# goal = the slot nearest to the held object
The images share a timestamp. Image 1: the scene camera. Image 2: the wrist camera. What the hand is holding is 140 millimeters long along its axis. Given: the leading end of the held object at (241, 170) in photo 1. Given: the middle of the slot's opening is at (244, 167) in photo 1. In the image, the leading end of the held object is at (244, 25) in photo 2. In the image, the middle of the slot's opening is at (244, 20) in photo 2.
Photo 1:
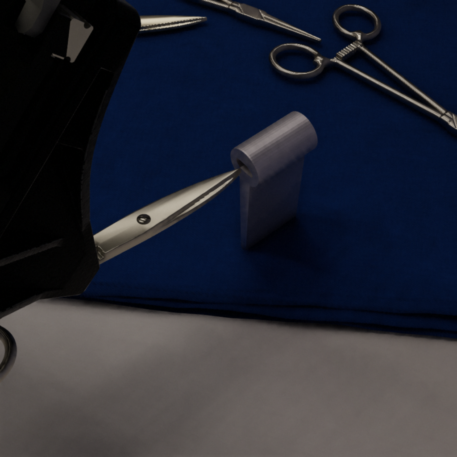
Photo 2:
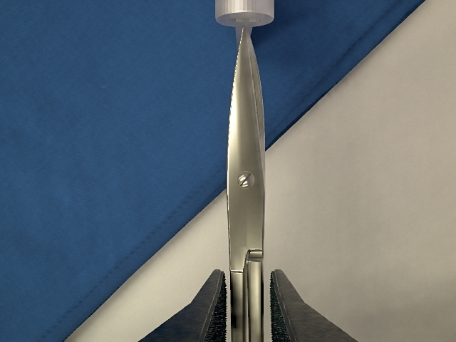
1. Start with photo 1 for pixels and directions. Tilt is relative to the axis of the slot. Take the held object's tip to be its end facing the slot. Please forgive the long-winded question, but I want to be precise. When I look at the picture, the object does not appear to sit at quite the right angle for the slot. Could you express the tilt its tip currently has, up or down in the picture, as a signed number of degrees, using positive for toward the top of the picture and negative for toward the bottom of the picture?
-3.1°
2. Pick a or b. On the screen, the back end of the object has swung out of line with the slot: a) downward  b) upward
b
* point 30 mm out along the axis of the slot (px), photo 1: (184, 206)
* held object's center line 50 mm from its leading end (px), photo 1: (137, 227)
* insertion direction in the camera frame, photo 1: [0.77, -0.52, 0.37]
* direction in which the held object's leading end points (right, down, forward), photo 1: [0.77, -0.45, 0.45]
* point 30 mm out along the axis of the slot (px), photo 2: (245, 119)
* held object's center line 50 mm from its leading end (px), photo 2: (246, 190)
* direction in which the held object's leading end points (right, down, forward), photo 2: [-0.01, -1.00, 0.08]
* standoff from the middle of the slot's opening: 1.7 mm
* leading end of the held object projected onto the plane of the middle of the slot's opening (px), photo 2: (244, 20)
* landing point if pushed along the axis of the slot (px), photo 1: (244, 168)
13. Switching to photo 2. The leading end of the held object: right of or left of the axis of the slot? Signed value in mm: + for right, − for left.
0.0
